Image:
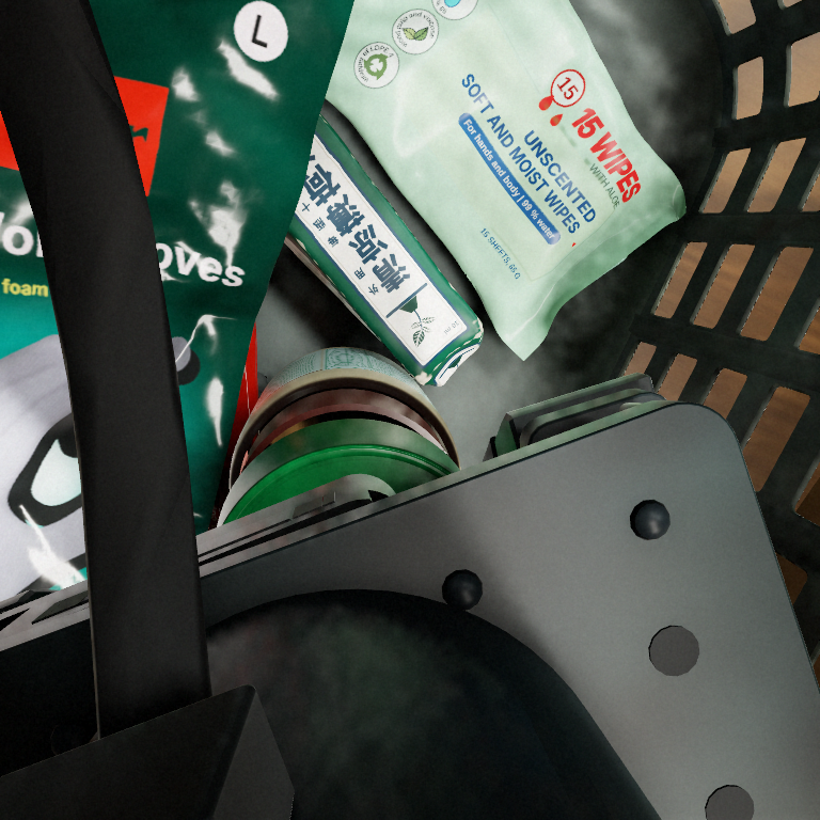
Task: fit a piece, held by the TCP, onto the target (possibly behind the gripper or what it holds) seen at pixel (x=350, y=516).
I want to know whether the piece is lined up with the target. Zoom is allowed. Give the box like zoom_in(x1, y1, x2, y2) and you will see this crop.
zoom_in(180, 330, 600, 750)
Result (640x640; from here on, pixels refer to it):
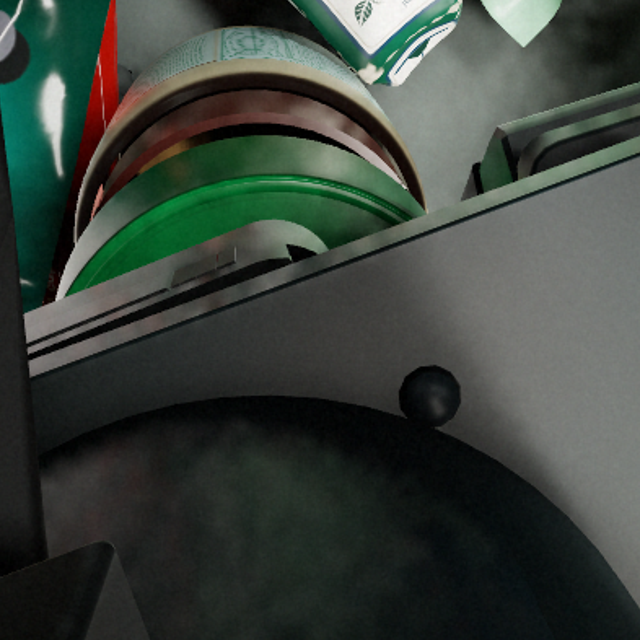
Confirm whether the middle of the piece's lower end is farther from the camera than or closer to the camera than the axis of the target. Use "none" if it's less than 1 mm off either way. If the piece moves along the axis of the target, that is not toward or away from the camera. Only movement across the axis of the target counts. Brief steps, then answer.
Leading end at [261, 330], target at [258, 283]
Gap along the axis ≈ 3.8 mm
Pushed straight on, it lands at [261, 321]
Its miss has a component of 37.8 px farther from the camera
Scale that way ≈ 5.54 px/mm
Offset = 37.8 / 5.54 = 6.8 mm
So: farther
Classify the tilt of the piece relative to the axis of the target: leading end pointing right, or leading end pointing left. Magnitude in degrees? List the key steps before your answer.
Leading end at [261, 330]
10 mm back along its center line: [266, 358]
If it were straight, that would be at [264, 357]
The difference has a component of 2.0 px right
At about 6.41 px/mm, that's 2.0 / 6.41 = 0.3 mm
Its back end leans asin(0.3 / 10) = 2° that way, so its leading end points left
So: left, 2 degrees
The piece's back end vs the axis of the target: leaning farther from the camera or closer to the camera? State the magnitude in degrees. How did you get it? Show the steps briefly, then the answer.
If it were straight, the piece would be seen about 24° from end-on
It's seen about 25° from end-on
Its back end leans 25 - 24 = 1° farther from the camera, so its leading end points closer to the camera
So: farther, 1 degree
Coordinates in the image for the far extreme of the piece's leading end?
[276, 508]
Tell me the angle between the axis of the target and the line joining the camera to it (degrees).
22 degrees
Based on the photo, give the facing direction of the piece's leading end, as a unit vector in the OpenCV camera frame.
[-0.15, -0.24, 0.96]
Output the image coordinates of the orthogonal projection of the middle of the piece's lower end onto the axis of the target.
[259, 292]
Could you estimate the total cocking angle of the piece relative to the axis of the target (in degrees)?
2 degrees
